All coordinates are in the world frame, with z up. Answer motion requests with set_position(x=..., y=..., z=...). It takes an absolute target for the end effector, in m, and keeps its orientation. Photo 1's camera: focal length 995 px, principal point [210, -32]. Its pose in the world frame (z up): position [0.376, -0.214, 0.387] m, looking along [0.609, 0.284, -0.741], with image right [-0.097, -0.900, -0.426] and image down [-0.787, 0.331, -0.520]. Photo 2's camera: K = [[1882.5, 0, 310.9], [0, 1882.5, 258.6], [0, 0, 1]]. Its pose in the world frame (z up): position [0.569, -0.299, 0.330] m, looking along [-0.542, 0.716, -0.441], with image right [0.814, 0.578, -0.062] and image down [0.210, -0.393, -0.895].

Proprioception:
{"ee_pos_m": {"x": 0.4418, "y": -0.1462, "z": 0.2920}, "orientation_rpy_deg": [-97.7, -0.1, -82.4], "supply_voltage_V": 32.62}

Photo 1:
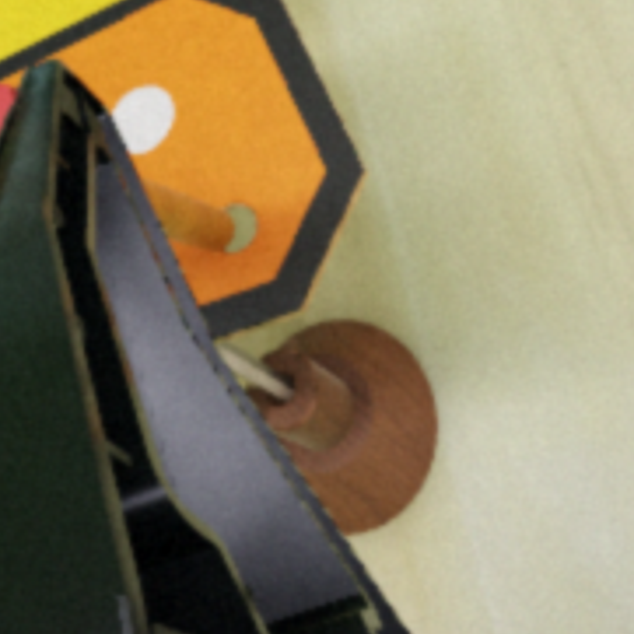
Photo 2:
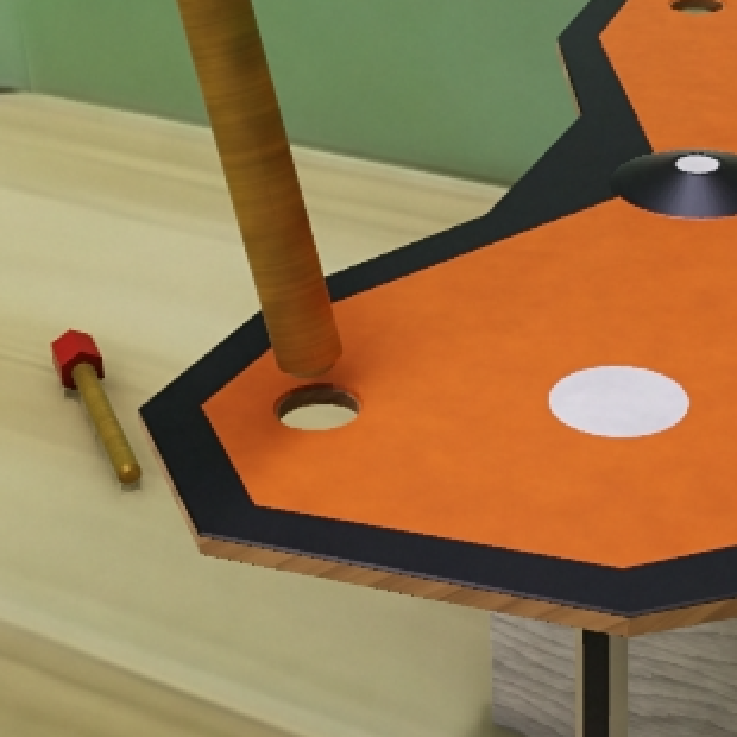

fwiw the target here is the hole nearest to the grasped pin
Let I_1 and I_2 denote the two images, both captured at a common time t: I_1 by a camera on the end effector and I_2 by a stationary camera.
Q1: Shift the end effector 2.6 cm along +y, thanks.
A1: set_position(x=0.4418, y=-0.1202, z=0.2920)

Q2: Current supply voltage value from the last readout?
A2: 32.62 V

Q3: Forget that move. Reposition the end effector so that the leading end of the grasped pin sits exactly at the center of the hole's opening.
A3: set_position(x=0.4434, y=-0.1479, z=0.2882)
